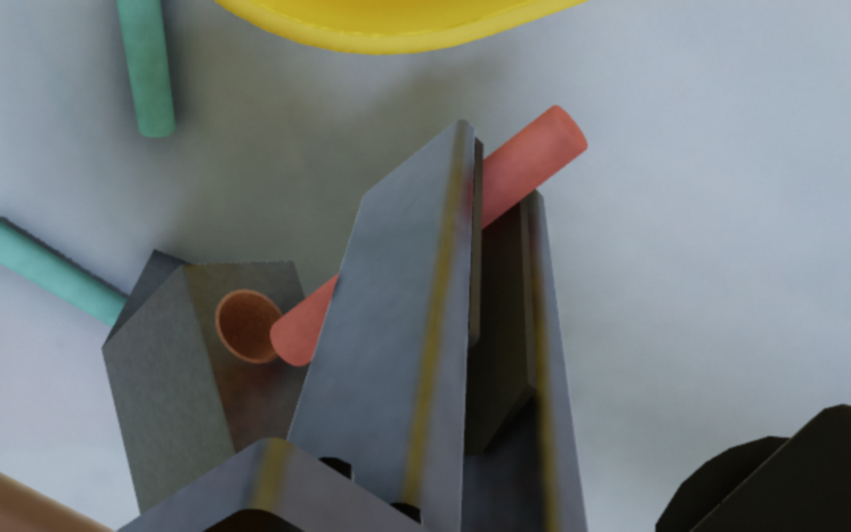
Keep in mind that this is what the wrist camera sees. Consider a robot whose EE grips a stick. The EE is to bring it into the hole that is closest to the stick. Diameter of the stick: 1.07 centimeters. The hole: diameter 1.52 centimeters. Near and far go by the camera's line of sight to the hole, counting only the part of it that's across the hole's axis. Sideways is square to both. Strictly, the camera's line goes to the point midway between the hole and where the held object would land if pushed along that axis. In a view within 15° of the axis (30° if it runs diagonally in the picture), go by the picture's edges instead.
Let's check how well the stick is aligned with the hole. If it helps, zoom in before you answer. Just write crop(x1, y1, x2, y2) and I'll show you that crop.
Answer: crop(170, 230, 380, 440)
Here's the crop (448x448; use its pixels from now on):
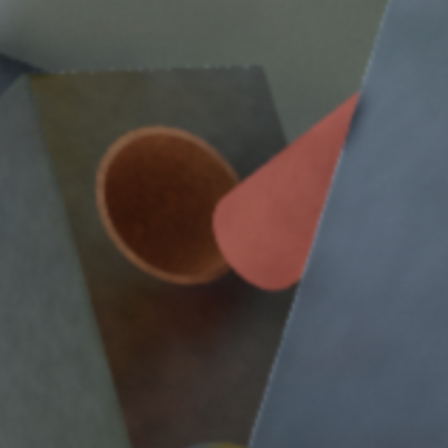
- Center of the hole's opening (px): (175, 203)
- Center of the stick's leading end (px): (254, 243)
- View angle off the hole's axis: 38 degrees
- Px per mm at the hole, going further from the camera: 8.2
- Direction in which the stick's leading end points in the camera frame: [-0.72, 0.54, 0.44]
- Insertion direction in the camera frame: [-0.62, 0.45, 0.64]
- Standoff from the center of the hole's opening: 5.7 mm
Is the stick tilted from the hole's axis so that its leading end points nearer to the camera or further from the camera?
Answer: Nearer
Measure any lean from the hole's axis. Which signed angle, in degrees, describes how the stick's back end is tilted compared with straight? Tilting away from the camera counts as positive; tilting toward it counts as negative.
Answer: +14°
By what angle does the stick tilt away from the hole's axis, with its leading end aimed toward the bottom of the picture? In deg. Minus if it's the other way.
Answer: 0
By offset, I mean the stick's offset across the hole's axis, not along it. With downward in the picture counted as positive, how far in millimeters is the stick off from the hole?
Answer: +7.8 mm
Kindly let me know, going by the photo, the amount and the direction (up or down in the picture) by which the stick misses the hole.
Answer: Down, 7.8 mm
